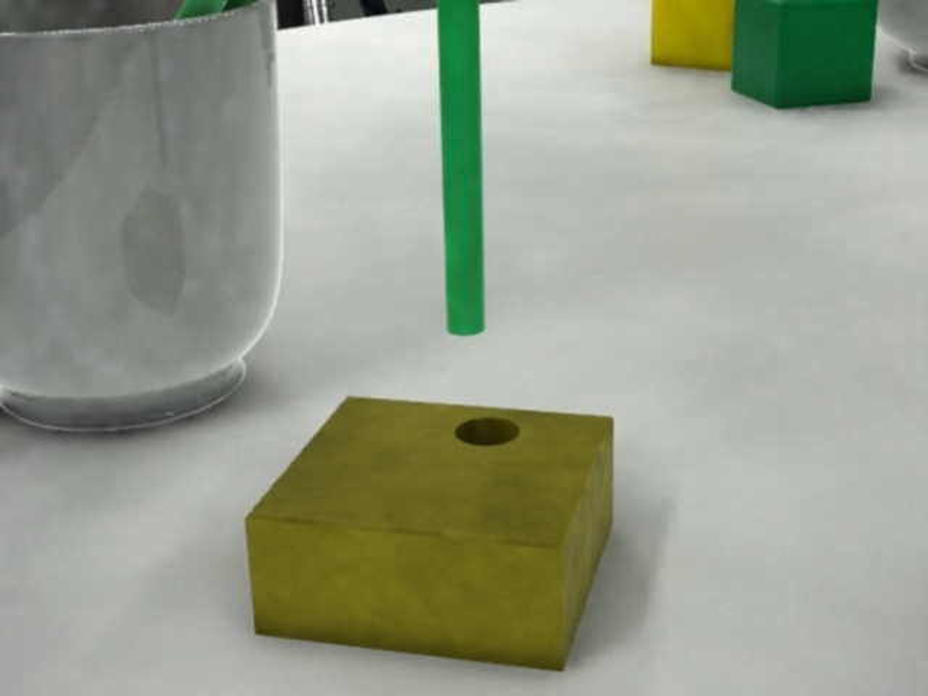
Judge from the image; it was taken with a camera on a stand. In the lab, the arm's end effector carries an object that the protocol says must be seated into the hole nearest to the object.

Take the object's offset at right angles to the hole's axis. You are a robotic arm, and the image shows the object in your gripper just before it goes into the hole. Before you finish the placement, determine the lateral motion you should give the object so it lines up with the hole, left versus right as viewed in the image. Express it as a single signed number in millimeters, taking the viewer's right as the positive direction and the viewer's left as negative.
+3.6 mm
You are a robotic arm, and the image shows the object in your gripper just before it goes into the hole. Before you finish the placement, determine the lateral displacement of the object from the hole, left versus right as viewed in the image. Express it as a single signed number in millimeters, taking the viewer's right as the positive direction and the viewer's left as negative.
-3.6 mm
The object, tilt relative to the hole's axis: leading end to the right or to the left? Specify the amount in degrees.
0°
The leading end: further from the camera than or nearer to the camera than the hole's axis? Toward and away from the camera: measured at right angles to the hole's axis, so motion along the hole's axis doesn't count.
further
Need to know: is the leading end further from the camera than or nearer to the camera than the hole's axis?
further
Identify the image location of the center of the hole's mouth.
(487, 431)
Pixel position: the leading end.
(465, 328)
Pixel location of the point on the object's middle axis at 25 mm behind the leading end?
(462, 202)
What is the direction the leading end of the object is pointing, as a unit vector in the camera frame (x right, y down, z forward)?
[0.03, 0.93, 0.37]
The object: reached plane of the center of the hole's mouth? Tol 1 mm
no
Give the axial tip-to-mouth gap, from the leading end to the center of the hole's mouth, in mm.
20.4
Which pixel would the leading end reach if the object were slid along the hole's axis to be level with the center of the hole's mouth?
(468, 425)
